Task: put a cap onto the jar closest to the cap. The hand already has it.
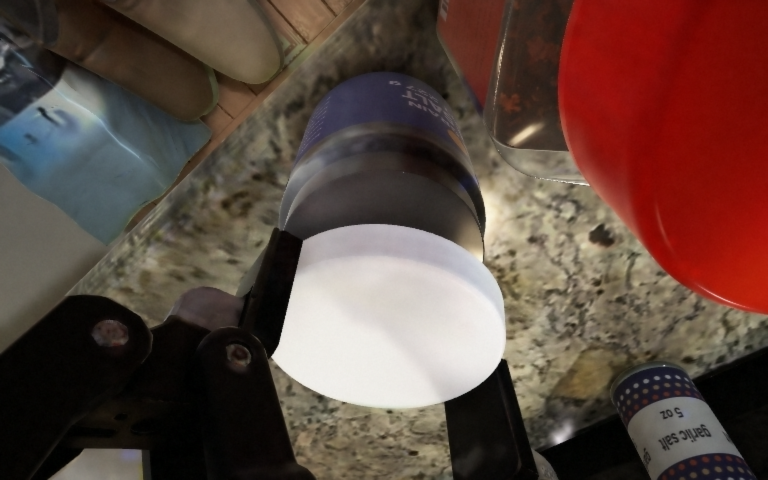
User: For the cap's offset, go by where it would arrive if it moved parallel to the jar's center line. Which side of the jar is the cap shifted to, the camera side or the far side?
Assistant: The far side, 11 mm.
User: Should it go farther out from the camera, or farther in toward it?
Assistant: Farther in toward the camera, 11 mm.
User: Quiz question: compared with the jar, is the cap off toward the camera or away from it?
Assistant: Away from it
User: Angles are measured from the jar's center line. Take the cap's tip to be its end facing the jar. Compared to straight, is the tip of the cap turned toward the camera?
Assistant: Yes
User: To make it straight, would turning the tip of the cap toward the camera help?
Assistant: No
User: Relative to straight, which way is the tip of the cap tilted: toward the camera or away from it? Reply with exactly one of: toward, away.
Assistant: toward
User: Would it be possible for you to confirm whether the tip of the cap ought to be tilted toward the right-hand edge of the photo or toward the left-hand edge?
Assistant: It ought to be tilted toward the left-hand edge.
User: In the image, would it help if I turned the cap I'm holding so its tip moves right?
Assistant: No
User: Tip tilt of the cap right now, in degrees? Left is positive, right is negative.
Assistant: -7°
